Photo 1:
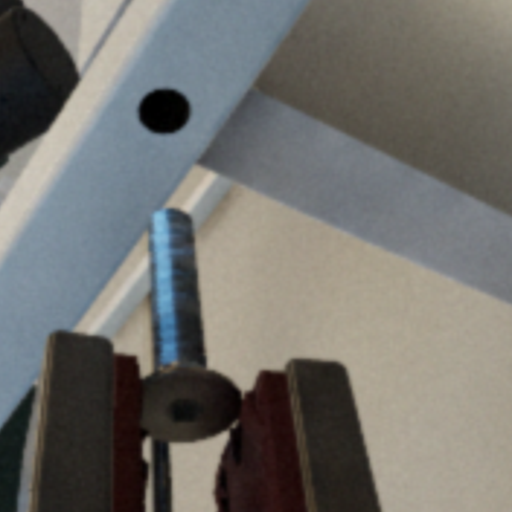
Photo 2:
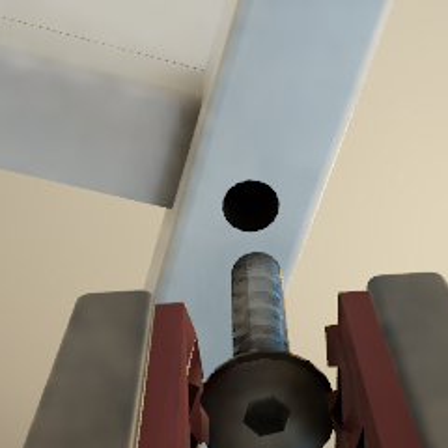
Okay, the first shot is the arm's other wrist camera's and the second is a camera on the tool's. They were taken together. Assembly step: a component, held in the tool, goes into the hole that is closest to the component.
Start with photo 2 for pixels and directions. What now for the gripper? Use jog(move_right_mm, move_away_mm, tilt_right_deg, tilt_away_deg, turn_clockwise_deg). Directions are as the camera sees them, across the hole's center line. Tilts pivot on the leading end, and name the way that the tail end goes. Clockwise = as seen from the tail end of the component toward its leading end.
jog(0.1, 2.7, 1, 6, 0)
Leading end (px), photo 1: [170, 221]
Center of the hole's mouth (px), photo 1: [164, 111]
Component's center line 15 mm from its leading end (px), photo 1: [177, 323]
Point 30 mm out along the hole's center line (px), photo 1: [178, 259]
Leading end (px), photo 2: [256, 272]
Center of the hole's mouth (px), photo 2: [250, 206]
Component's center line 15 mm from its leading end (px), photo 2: [261, 346]
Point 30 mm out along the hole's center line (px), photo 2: [266, 357]
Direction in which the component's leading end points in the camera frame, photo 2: [-0.03, -0.48, 0.88]
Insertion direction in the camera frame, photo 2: [-0.05, -0.56, 0.82]
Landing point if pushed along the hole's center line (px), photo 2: [247, 184]
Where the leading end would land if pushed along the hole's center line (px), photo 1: [162, 130]
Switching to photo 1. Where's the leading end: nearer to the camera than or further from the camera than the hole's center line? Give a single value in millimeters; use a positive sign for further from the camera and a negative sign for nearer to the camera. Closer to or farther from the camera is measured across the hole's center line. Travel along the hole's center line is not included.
+2.7
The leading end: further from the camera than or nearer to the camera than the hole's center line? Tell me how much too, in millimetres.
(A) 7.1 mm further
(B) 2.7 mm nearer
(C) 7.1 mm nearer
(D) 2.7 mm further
D
